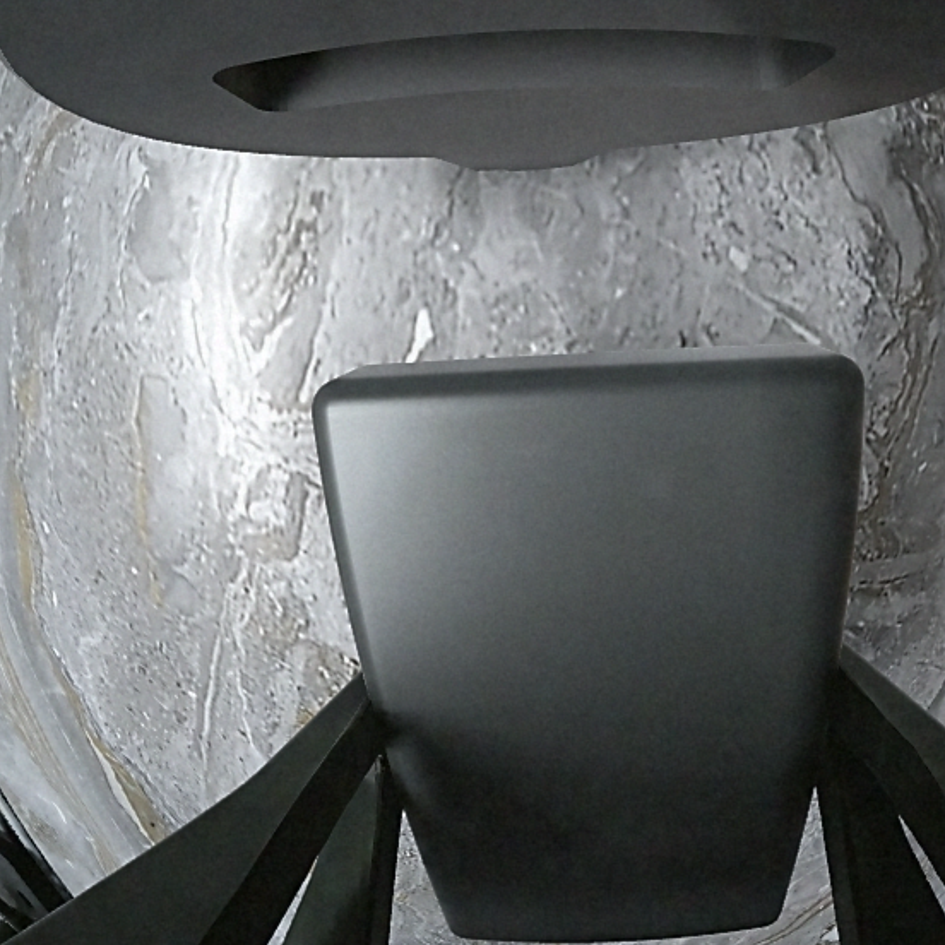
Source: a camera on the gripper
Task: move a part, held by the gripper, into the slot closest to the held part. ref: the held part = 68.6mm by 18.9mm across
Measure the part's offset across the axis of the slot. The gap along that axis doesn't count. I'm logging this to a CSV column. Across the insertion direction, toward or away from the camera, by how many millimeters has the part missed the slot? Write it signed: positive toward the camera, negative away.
-8.0
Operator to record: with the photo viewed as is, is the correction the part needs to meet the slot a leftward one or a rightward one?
Leftward
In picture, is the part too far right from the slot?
Yes
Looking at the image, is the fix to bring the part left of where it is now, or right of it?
The fix is to bring it left.
